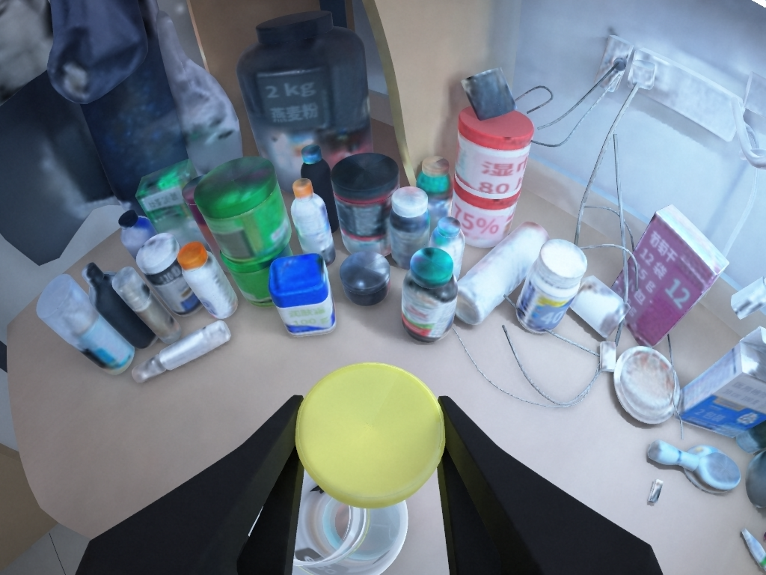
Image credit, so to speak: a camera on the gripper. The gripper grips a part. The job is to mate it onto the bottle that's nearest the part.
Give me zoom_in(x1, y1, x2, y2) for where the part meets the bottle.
zoom_in(130, 145, 560, 575)
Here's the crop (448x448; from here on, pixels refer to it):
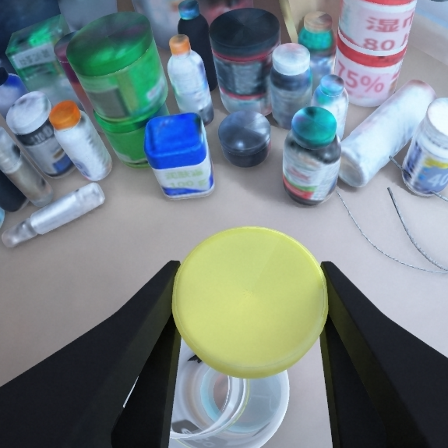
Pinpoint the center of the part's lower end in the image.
x=250, y=311
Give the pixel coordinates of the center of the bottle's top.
x=172, y=380
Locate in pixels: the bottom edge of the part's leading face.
x=249, y=379
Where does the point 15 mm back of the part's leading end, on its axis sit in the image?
x=250, y=297
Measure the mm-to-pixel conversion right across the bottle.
3.2
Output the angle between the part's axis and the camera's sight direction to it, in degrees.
15°
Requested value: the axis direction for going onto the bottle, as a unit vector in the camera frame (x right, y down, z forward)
[0.06, 0.61, 0.79]
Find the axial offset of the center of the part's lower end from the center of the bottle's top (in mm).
4.2 mm
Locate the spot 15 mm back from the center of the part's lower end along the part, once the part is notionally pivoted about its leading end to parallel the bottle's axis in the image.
x=245, y=298
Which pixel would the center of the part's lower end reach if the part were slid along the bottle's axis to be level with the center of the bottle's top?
x=251, y=314
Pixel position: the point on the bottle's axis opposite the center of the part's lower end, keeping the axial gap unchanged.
x=167, y=379
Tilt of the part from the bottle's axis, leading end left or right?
Left
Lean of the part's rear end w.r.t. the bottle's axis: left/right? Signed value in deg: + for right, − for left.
5
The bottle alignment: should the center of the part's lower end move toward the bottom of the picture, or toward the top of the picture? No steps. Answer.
Down
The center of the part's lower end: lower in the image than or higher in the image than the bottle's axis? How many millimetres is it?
Higher, 22.2 mm
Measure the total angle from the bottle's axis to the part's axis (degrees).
5°
